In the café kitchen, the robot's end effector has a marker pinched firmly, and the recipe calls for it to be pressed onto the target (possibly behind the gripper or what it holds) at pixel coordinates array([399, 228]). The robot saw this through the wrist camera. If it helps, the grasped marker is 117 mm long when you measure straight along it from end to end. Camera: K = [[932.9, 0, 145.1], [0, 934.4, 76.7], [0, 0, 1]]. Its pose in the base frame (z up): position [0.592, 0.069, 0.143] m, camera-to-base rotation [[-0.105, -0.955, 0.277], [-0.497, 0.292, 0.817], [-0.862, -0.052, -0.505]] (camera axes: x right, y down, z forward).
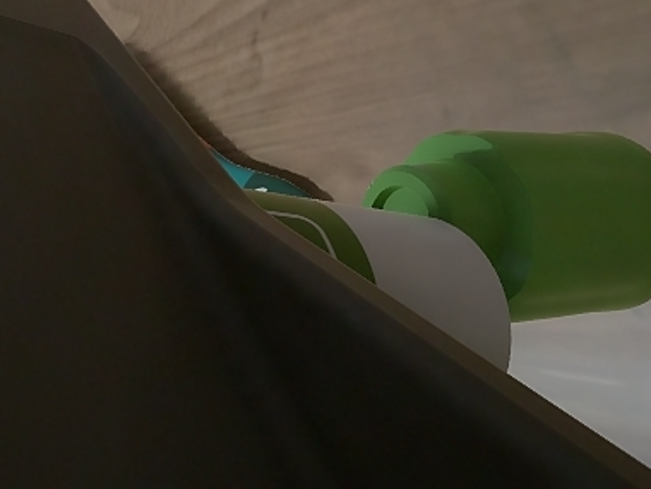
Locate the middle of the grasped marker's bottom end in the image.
[419, 327]

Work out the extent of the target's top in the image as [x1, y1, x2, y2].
[354, 164, 449, 293]

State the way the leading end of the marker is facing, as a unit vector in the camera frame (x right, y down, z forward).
[0.82, 0.18, 0.54]

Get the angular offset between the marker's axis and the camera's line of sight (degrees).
40

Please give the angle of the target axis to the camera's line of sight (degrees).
45

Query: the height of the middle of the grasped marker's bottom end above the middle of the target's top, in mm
2

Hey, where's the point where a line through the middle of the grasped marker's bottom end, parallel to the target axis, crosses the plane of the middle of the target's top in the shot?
[436, 325]

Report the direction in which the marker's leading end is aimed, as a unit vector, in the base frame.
[-0.11, 0.08, -0.99]

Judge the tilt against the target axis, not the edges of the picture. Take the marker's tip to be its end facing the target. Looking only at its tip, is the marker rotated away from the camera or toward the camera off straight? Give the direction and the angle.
Away from the camera, 4°

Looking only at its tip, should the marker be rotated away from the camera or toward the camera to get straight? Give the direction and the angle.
Toward the camera, 4°

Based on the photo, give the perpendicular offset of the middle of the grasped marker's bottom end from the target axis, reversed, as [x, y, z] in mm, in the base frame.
[8.0, 2.1, 0.0]

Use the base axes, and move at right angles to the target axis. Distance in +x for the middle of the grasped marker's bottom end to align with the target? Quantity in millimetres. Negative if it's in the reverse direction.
8

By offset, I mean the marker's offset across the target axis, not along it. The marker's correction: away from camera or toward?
Away from the camera.

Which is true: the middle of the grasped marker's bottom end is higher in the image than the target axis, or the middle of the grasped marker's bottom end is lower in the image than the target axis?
lower

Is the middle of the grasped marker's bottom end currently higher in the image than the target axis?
no

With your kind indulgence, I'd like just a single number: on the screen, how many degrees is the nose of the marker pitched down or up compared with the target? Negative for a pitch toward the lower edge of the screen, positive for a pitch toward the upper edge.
-6°

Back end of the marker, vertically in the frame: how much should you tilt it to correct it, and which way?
6°, down
